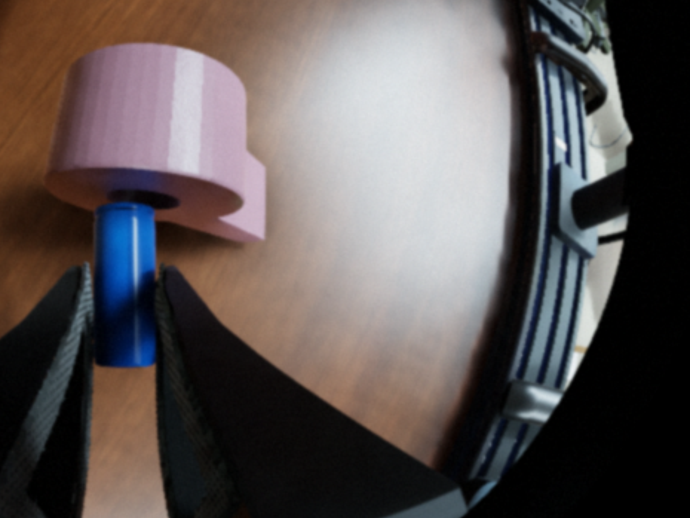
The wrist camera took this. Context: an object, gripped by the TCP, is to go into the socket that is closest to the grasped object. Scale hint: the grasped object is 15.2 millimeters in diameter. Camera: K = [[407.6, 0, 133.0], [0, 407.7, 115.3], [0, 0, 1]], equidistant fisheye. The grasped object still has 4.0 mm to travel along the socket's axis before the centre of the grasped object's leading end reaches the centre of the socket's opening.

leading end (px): (124, 211)
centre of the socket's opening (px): (143, 200)
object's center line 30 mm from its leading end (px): (124, 332)
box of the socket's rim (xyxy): [104, 189, 181, 209]
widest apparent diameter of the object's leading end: 61 px
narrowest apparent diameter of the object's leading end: 17 px
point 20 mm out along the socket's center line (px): (134, 277)
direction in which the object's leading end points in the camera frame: [-0.01, -0.87, 0.50]
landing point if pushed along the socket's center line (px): (126, 196)
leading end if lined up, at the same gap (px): (141, 215)

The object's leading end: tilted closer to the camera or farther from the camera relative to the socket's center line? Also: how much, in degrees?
farther, 4°

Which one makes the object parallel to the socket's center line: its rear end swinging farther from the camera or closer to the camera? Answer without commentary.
farther

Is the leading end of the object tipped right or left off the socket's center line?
left

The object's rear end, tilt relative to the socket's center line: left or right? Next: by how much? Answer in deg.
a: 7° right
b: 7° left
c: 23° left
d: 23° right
a
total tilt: 8°
